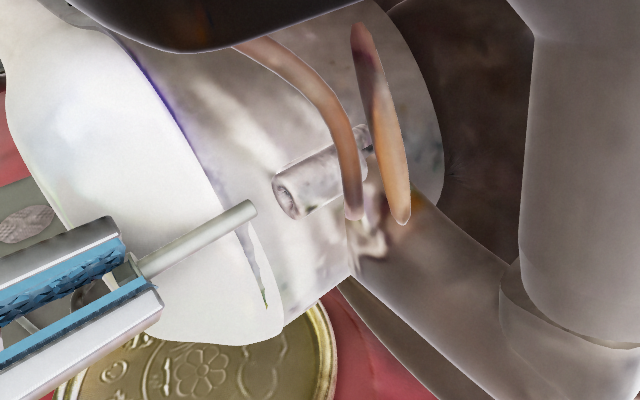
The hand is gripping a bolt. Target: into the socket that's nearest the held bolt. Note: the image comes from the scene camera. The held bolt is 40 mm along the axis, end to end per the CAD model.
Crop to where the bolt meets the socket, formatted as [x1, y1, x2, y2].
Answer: [160, 90, 360, 290]
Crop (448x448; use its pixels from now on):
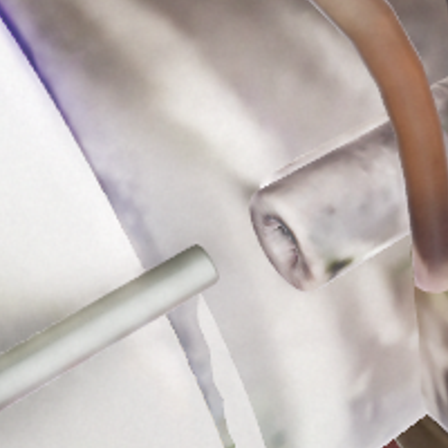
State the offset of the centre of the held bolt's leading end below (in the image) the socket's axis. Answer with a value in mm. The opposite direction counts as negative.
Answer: -2.4
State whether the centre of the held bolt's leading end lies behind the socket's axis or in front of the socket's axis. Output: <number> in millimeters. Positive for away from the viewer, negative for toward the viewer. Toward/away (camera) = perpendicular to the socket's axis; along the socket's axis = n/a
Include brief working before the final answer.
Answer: Leading end at (209, 261), socket at (281, 243)
Gap along the axis ≈ 7.1 mm
Pushed straight in, it lands at (254, 237)
Its miss has a component of 20.6 px away from the viewer
Scale that way ≈ 2.73 px/mm
Offset = 20.6 / 2.73 = 7.5 mm
=> 7.5
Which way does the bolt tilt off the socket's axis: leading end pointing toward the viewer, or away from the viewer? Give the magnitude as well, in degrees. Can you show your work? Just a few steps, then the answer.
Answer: Leading end at (209, 261)
20 mm back along its center line: (69, 342)
If it were straight, that would be at (68, 337)
The difference has a component of 2.0 px away from the viewer
At about 1.04 px/mm, that's 2.0 / 1.04 = 1.9 mm
Its tail end leans asin(1.9 / 20) = 5° that way, so its leading end points toward the viewer
=> Toward, 5 deg
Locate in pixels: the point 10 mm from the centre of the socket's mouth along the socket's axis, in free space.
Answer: (214, 280)
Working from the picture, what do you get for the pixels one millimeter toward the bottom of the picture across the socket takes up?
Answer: 7.9
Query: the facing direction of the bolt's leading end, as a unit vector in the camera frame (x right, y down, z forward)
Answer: [0.80, -0.49, 0.35]
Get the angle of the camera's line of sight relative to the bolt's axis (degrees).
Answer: 79 deg
